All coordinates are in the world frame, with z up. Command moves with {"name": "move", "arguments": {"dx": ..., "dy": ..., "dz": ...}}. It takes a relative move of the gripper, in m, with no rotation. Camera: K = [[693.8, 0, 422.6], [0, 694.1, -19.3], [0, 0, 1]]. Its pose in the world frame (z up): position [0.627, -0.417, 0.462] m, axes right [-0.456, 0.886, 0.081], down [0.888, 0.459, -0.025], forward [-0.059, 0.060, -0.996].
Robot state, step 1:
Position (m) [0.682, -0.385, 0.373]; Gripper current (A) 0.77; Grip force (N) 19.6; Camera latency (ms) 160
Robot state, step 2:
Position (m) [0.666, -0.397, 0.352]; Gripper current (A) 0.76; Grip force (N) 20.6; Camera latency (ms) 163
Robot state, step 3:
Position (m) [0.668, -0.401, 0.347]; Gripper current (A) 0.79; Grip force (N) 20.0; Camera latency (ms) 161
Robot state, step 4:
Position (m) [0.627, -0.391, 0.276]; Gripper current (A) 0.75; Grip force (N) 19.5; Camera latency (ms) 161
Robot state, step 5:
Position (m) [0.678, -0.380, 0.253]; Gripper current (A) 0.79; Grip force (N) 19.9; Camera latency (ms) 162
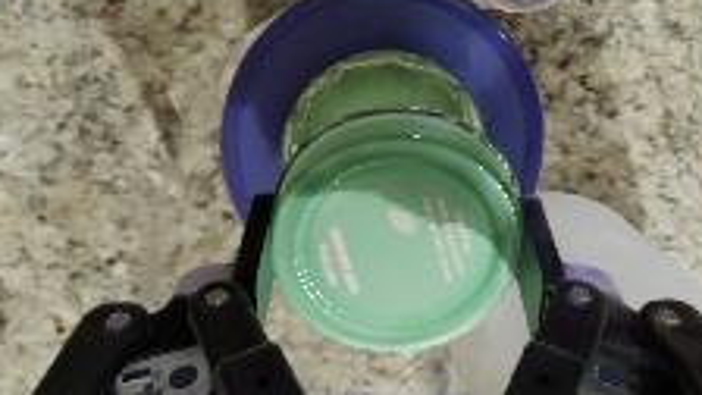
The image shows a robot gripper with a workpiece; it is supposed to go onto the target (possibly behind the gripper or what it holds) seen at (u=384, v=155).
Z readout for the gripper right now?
0.253 m
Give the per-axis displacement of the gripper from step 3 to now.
[0.010, 0.021, -0.094]
